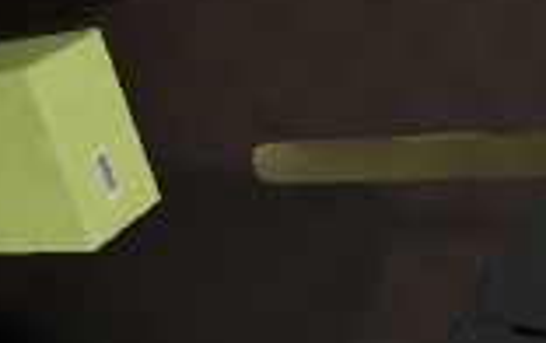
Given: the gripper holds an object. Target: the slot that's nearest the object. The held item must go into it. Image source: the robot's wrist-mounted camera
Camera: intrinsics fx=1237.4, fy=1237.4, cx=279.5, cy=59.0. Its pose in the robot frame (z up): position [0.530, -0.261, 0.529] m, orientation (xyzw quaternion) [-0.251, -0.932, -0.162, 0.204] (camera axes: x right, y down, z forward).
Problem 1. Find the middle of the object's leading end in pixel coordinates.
(255, 163)
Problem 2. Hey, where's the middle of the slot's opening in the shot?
(107, 173)
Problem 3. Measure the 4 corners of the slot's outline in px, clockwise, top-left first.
(95, 156), (104, 150), (118, 189), (110, 196)
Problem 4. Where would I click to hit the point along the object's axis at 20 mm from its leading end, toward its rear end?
(382, 159)
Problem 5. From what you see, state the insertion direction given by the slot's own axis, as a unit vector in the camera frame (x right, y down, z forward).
[-0.80, 0.10, 0.60]
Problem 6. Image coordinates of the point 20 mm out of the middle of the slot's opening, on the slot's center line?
(206, 167)
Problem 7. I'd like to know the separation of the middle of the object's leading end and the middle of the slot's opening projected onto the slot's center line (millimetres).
27.6
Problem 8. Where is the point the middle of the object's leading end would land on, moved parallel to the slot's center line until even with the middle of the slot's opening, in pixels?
(115, 172)
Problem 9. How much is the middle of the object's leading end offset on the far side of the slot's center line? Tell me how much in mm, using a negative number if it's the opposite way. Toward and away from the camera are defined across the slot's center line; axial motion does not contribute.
+1.8
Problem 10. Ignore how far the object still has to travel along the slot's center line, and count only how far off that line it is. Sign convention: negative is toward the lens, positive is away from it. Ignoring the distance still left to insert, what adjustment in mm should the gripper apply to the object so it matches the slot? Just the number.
-1.8
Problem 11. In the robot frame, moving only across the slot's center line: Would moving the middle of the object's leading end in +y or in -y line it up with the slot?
-y
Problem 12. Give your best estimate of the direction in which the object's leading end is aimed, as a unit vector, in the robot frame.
[0.57, -0.08, -0.82]
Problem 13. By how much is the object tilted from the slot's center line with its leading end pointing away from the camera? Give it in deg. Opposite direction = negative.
-6
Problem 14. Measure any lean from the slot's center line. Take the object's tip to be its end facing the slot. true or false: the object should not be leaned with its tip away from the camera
false
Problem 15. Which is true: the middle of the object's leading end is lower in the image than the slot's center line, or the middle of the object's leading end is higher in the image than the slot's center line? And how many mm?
0.1 mm higher
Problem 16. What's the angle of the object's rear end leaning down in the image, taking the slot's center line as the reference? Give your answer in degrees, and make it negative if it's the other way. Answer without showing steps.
+1
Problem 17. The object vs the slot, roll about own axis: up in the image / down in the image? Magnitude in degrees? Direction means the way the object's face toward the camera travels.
Unclear from this view: probably between 16° up and 14° down. A closer look or another angle would help.
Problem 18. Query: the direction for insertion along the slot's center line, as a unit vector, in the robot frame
[0.50, 0.00, -0.86]
